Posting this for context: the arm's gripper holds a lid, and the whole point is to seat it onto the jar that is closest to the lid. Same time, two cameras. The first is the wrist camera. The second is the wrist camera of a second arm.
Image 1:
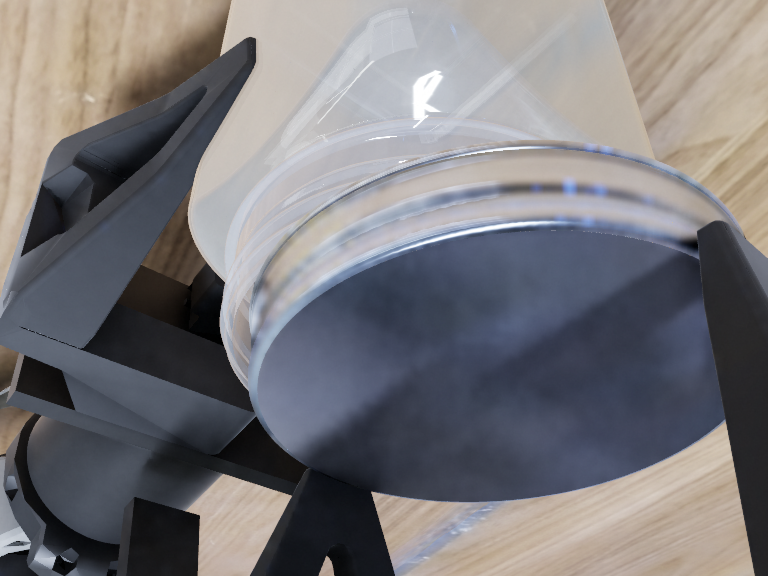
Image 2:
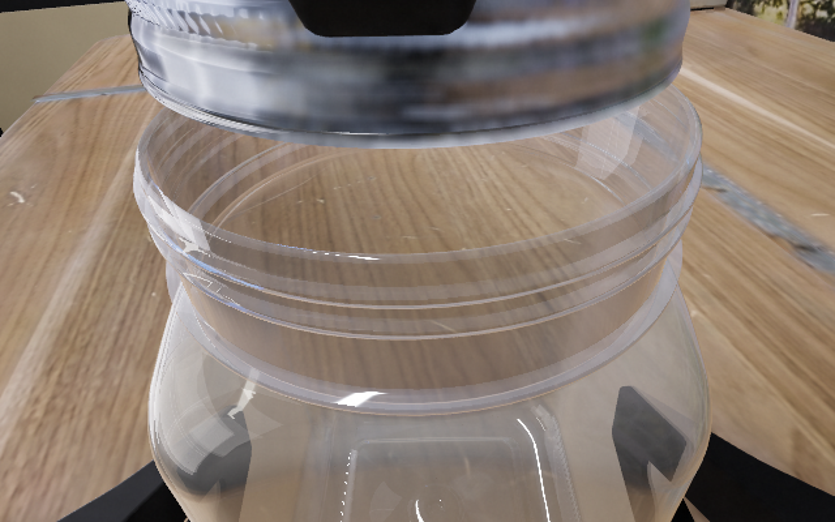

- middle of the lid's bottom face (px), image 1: (495, 323)
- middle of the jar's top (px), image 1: (428, 353)
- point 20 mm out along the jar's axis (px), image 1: (432, 445)
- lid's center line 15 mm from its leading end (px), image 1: (505, 396)
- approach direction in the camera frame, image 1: [-0.01, -0.77, 0.64]
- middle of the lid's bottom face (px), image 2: (410, 40)
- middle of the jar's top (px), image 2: (414, 99)
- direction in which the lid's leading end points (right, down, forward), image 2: [0.02, 0.79, 0.61]
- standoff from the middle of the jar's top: 4 mm
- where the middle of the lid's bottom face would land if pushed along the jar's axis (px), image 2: (411, 61)
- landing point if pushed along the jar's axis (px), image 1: (493, 307)

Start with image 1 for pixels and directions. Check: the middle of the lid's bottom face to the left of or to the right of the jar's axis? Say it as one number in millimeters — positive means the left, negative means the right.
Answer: -13

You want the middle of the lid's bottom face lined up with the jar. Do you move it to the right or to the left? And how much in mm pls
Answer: left, 13 mm

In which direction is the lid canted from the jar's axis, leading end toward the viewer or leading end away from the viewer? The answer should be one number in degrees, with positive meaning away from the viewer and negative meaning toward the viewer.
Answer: -1

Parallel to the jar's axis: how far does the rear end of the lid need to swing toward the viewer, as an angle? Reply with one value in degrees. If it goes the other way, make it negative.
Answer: 1

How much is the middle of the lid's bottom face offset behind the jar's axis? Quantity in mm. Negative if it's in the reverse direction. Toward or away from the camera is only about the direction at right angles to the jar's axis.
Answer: -13

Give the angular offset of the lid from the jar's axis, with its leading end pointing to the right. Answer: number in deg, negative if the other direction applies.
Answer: -1

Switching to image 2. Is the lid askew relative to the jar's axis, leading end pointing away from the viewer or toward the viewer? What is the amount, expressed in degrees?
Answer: 0 degrees

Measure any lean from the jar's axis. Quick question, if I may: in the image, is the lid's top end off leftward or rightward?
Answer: It is off 2° rightward.
